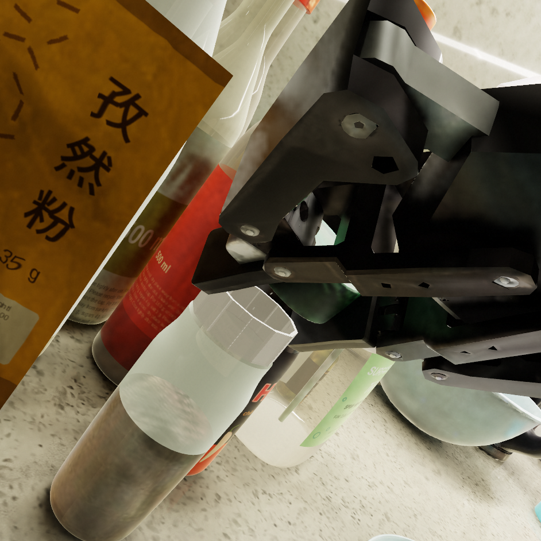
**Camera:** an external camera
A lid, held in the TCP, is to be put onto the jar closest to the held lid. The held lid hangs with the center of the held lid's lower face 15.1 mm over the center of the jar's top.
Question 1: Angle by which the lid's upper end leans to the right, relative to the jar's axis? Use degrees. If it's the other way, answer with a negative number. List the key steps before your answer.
Lower end at [287, 274]
10 mm back along its center line: [309, 256]
If it were straight, that would be at [305, 251]
The difference has a component of 5.6 px to the right
At about 2.97 px/mm, that's 5.6 / 2.97 = 1.9 mm
Its upper end leans asin(1.9 / 10) = 11° that way, so its lower end points to the left
Final answer: 11
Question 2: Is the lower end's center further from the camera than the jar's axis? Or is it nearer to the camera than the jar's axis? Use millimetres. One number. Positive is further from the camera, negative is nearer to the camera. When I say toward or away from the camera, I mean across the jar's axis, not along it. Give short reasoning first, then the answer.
Lower end at [287, 274], jar at [257, 302]
Gap along the axis ≈ 15.1 mm
Pushed straight on, it lands at [260, 307]
Its miss has a component of 1.8 px nearer to the camera
Scale that way ≈ 0.75 px/mm
Offset = 1.8 / 0.75 = 2.4 mm
Final answer: -2.4
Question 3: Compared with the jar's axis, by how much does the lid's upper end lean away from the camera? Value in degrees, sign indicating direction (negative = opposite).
-9
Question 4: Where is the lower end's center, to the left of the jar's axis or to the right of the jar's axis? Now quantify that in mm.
Right, 2.1 mm
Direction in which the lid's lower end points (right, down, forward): [-0.71, 0.59, 0.38]
